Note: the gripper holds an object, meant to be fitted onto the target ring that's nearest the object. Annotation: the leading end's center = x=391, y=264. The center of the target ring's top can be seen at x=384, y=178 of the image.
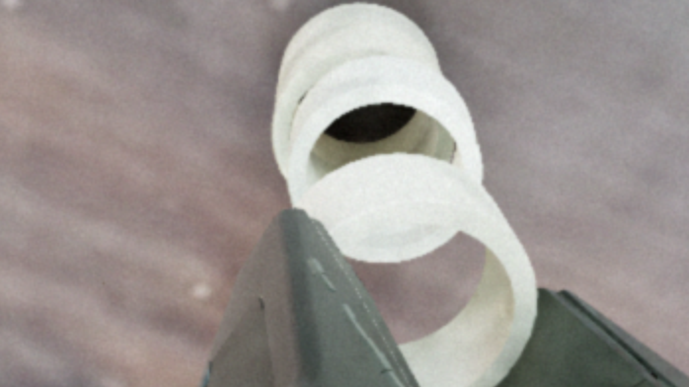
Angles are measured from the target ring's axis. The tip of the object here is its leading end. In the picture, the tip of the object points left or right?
left
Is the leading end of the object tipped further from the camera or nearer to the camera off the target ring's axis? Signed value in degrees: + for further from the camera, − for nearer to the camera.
1
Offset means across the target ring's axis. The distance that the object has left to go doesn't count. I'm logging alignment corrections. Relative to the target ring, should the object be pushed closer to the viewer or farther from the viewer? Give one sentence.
It should be pushed farther from the viewer.
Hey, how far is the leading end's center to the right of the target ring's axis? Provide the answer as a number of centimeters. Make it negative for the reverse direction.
-0.01
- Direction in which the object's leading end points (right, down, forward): [-0.15, -0.48, 0.86]
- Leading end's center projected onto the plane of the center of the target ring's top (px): x=382, y=161
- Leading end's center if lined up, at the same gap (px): x=393, y=283
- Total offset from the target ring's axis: 0.20 cm
